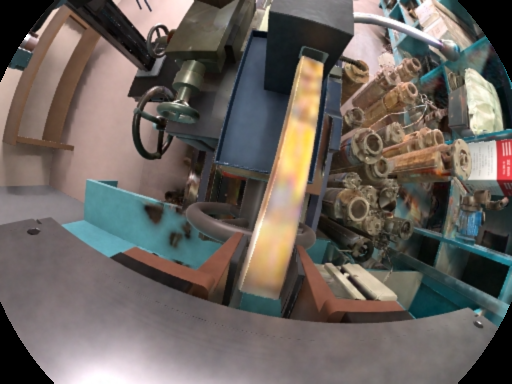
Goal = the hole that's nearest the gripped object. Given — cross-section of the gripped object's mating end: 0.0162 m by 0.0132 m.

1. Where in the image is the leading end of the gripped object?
(310, 64)

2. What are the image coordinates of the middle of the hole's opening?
(313, 55)

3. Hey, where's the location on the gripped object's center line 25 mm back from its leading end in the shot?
(305, 90)

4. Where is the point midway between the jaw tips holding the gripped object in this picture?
(264, 260)

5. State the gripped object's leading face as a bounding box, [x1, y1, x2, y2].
[296, 54, 324, 73]

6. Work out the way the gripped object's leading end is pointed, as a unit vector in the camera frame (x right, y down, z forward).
[0.25, -0.96, 0.10]

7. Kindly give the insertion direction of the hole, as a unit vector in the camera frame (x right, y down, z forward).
[0.24, -0.97, -0.05]

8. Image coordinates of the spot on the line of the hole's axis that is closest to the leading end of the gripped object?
(311, 67)

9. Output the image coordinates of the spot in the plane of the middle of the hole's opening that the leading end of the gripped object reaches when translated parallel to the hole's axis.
(312, 52)

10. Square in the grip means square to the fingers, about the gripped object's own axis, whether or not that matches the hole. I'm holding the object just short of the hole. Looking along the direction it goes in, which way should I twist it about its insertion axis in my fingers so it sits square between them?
Counterclockwise

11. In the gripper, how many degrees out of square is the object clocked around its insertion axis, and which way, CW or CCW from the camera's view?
9° CW

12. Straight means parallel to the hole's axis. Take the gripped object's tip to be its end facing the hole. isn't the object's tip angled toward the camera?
no

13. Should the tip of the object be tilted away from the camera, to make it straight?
No

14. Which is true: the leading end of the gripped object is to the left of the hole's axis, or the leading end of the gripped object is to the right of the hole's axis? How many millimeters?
1.0 mm left

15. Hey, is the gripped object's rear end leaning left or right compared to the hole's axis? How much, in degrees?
0 degrees

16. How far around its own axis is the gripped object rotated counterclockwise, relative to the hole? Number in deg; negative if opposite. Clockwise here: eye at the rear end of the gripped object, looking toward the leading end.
-5

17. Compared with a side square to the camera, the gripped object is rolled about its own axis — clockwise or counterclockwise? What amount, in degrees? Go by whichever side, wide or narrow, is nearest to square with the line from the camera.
14 degrees clockwise

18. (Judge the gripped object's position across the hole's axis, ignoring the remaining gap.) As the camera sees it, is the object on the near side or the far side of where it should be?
the near side
